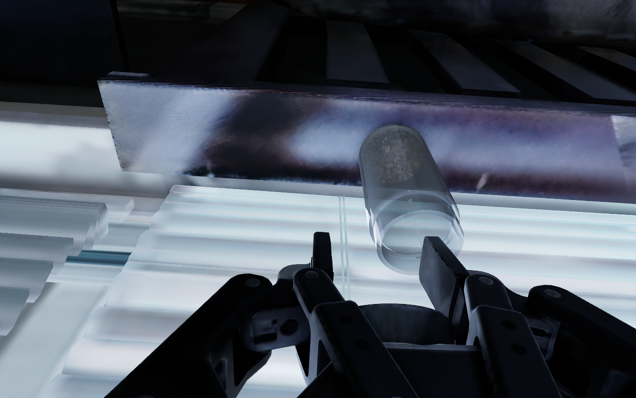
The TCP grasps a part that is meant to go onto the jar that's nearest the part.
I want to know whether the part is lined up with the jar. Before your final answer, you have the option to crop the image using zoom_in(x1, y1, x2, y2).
zoom_in(220, 68, 550, 398)
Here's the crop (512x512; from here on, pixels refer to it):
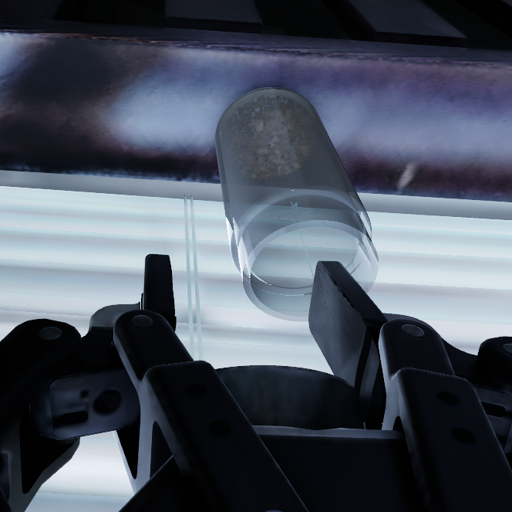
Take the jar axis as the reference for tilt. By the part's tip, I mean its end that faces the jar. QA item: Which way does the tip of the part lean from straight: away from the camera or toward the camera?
The tip leans 19° toward the camera.
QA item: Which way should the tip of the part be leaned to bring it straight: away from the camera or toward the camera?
The tip should be leaned 19° away from the camera.
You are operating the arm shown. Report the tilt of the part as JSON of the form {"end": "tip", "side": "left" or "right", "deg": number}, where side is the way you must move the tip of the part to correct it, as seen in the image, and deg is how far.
{"end": "tip", "side": "left", "deg": 6}
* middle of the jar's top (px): [309, 274]
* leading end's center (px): [258, 399]
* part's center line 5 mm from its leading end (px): [259, 421]
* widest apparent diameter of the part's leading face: 195 px
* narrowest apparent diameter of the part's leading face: 61 px
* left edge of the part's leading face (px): [165, 403]
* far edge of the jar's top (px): [318, 320]
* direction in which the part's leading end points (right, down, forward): [0.04, -0.81, 0.59]
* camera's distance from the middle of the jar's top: 17.2 cm
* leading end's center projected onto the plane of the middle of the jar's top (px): [240, 282]
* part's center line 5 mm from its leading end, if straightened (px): [260, 417]
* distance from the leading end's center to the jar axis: 19.9 mm
